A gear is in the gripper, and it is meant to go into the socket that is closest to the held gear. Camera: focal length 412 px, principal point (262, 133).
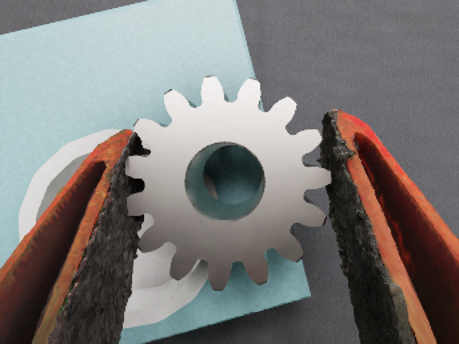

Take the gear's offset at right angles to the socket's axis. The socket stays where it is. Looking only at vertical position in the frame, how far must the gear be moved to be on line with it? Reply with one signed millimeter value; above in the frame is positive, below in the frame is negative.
-15.5 mm
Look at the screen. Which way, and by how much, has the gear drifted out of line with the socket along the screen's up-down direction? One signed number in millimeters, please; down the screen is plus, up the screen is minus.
-15.5 mm
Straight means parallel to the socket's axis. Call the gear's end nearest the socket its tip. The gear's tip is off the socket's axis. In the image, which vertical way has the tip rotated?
Down
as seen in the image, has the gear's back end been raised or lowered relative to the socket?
it's been raised.
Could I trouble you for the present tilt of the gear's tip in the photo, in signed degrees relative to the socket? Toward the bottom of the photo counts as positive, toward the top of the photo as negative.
+3°
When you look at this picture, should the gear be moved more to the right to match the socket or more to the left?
left
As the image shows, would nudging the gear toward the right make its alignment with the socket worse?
Yes
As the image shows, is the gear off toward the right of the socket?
Yes
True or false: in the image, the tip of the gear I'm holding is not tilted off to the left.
True
